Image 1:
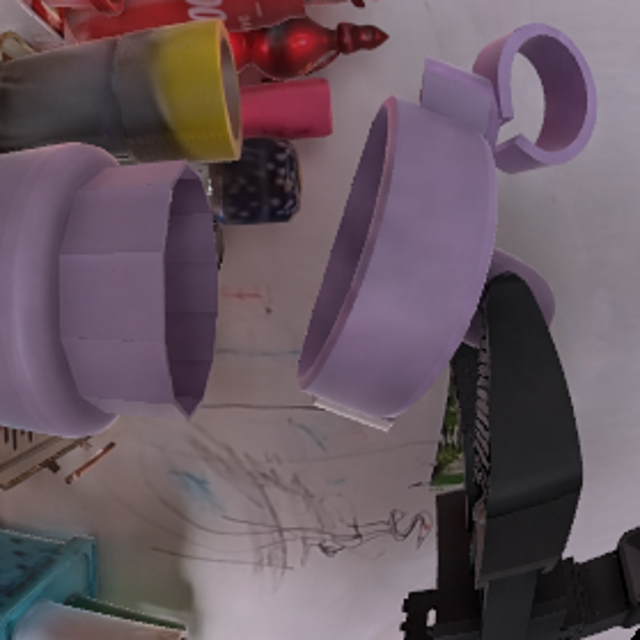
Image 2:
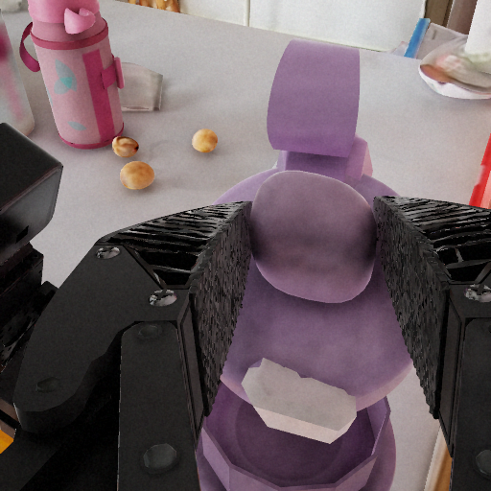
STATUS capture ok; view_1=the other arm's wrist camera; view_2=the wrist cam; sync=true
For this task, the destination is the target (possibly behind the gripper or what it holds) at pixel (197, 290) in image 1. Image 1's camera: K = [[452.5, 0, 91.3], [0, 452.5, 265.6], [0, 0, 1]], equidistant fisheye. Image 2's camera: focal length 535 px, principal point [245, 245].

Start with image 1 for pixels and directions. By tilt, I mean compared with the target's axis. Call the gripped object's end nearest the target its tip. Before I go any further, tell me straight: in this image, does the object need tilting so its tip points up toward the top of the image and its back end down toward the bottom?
No

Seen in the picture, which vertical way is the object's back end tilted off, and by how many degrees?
Down, 20°

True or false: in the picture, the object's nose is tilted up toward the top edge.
True

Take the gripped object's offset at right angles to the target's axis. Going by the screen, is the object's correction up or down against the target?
The correction is down on the screen.

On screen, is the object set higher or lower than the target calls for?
higher

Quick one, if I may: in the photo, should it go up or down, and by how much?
Down, 12.4 mm

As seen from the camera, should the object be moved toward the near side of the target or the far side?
far

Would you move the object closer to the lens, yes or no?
No
